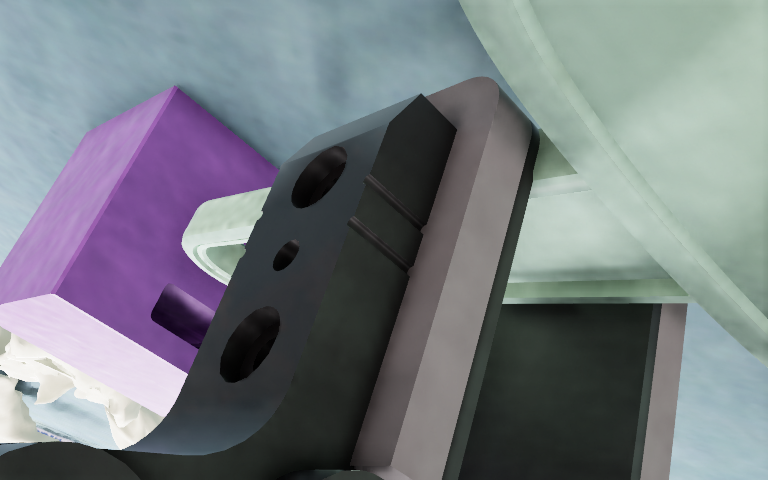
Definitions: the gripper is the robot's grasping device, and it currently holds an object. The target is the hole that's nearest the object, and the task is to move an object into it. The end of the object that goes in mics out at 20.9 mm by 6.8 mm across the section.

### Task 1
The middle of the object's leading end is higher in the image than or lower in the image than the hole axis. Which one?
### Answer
Higher
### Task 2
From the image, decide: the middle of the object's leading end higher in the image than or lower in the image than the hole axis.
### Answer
Higher
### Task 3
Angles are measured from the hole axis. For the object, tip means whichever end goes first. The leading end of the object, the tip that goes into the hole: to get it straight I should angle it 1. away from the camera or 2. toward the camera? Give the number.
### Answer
2
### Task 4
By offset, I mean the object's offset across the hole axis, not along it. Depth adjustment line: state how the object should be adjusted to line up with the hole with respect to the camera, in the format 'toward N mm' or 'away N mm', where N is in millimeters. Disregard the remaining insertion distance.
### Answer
away 5.9 mm
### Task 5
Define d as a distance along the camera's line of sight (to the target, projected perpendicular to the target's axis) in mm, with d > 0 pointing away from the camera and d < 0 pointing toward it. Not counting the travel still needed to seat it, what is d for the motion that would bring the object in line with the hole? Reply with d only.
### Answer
5.9
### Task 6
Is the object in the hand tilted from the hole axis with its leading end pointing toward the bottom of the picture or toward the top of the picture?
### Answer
Up
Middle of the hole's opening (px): (206, 330)
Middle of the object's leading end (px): (216, 256)
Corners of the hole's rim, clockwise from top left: (168, 280), (259, 341), (243, 377), (148, 318)
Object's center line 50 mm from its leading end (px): (437, 235)
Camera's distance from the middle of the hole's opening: 15.6 cm
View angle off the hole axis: 31°
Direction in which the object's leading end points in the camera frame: [-0.66, 0.06, 0.75]
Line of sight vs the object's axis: 30°
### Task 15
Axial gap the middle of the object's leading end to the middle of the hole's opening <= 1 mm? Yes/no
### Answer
No
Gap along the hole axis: 16.3 mm
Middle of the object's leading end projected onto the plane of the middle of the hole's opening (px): (166, 267)
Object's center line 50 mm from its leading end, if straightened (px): (442, 207)
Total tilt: 4°
